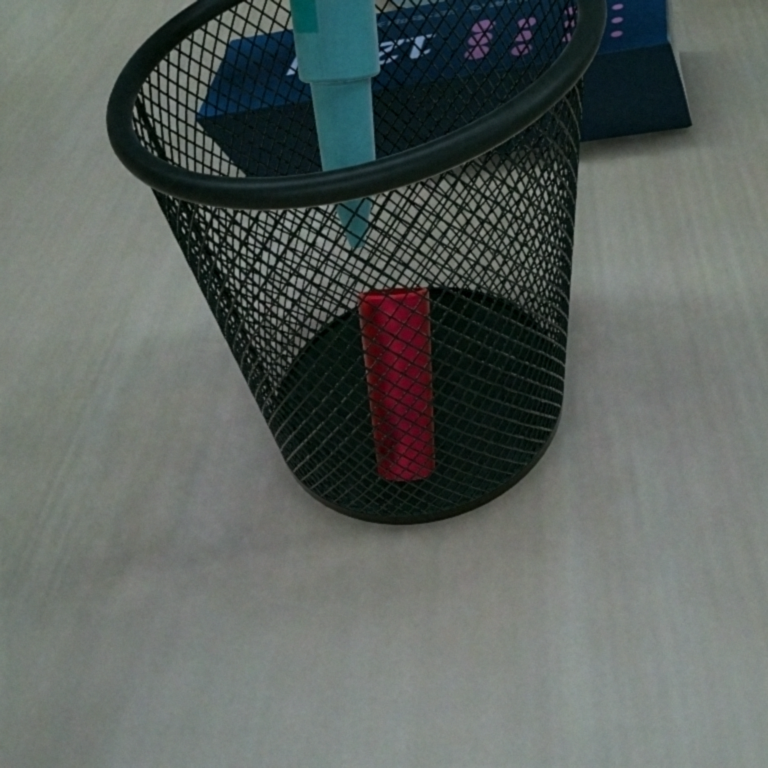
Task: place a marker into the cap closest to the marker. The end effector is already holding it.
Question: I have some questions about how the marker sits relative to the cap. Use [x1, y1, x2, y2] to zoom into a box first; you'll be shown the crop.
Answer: [200, 90, 490, 380]
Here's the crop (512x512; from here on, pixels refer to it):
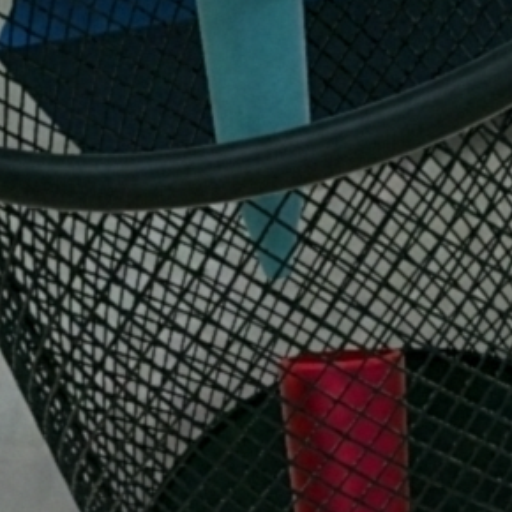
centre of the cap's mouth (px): (340, 355)
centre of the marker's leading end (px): (277, 276)
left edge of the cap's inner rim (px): (286, 360)
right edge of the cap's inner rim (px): (393, 351)
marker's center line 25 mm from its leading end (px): (256, 69)
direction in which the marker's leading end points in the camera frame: [0.08, 0.87, 0.48]
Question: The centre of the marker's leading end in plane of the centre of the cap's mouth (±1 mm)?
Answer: no
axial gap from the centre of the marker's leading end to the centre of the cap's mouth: 11.1 mm
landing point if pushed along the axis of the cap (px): (285, 365)
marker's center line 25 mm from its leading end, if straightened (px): (259, 66)
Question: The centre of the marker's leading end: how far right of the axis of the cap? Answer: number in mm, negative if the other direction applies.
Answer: -7.1
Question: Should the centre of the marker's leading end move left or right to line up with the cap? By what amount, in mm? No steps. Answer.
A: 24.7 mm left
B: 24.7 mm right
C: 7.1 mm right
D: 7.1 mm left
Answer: C
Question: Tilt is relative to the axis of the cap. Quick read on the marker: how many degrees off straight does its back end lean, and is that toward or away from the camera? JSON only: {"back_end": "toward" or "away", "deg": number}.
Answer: {"back_end": "toward", "deg": 15}
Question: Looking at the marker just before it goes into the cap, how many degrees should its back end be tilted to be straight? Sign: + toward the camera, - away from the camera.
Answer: -15°
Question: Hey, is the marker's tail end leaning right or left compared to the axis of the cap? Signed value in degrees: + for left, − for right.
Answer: 1
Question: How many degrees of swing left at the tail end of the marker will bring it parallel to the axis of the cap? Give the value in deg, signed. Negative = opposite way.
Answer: -1
